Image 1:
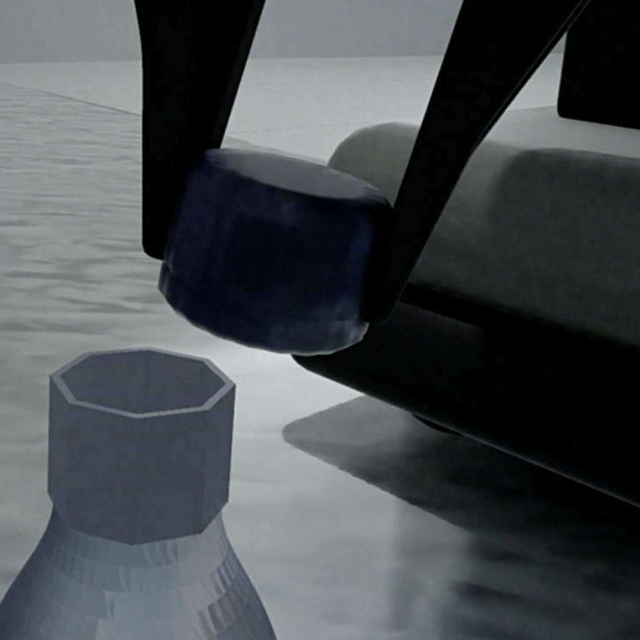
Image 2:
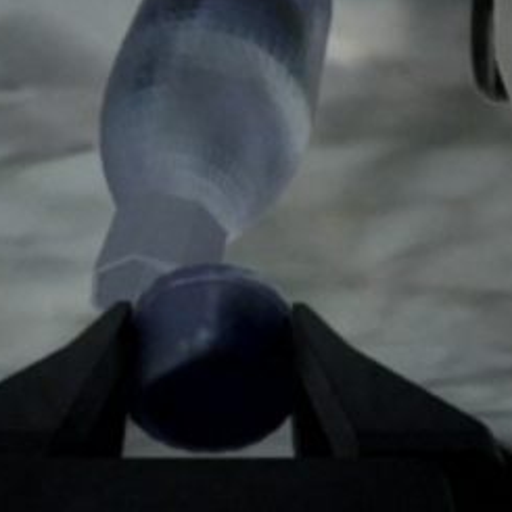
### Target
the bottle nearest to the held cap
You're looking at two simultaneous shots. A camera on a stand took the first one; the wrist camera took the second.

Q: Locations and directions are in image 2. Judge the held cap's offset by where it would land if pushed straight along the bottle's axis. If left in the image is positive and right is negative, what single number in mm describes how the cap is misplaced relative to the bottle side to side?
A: -14.0 mm
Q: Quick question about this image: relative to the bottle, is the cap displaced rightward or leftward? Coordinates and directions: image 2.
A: It's displaced rightward.
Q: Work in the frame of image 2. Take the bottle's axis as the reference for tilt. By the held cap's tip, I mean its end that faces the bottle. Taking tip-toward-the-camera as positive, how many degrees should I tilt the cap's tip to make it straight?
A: 3 degrees
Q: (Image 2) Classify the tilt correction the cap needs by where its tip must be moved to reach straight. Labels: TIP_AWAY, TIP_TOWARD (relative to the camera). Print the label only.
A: TIP_TOWARD
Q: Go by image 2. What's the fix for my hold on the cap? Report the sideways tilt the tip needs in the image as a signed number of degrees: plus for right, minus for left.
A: 9°
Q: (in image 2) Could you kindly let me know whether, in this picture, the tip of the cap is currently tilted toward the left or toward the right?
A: The tip is tilted toward the left.
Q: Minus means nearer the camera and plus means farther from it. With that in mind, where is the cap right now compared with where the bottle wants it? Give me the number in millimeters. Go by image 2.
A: -12.7 mm
